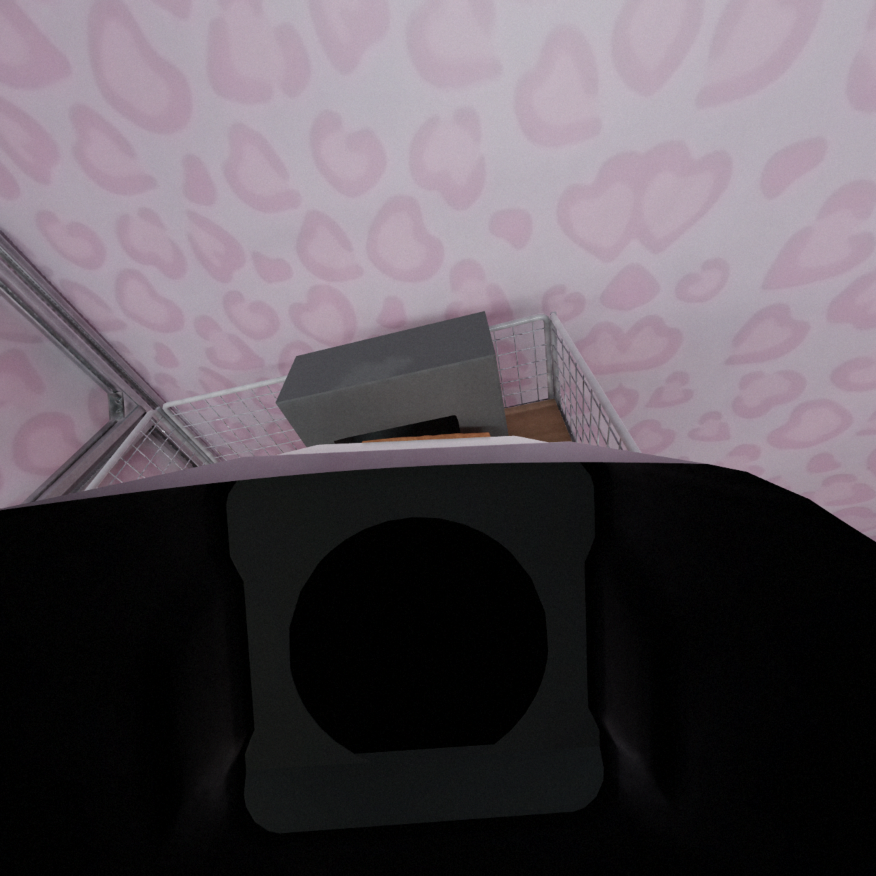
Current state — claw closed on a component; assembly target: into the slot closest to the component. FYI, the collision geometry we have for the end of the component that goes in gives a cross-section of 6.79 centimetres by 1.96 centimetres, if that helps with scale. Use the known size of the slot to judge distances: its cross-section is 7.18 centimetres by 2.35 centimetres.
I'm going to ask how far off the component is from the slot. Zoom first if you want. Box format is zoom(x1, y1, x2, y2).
zoom(240, 290, 530, 580)
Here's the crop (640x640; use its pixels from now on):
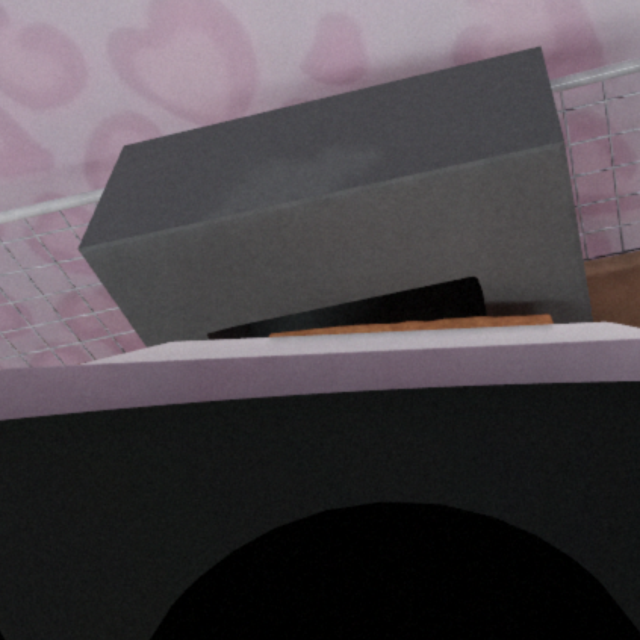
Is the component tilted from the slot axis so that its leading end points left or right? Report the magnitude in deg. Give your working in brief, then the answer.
Leading end at (411, 345)
10 mm back along its center line: (412, 374)
If it were straight, that would be at (411, 376)
The difference has a component of 0.8 px right
At about 4.26 px/mm, that's 0.8 / 4.26 = 0.2 mm
Its tail end leans asin(0.2 / 10) = 1° that way, so its leading end points left
=> 1° left
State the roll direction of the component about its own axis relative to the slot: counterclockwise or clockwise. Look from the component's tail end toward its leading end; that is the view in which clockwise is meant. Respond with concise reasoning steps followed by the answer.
Across its leading end, its midline runs from (274, 352) to (547, 338)
Matched to the slot, that would run from (281, 373) to (545, 316)
So it's rolled about 12° clockwise
=> Clockwise
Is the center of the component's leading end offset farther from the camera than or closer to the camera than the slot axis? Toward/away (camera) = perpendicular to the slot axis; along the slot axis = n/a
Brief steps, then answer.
Leading end at (411, 345), slot at (351, 336)
Gap along the axis ≈ 10.4 mm
Pushed straight in, it lands at (411, 316)
Its miss has a component of 22.5 px closer to the camera
Scale that way ≈ 2.81 px/mm
Offset = 22.5 / 2.81 = 8.0 mm
=> Closer
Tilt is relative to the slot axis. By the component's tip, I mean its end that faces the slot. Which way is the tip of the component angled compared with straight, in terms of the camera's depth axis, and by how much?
Away from the camera, 4°
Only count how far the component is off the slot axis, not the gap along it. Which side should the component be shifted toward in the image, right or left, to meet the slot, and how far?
Left, 15.0 mm
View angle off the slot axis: 45°
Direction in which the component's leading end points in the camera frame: [-0.05, -0.65, 0.76]
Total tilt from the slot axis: 4°
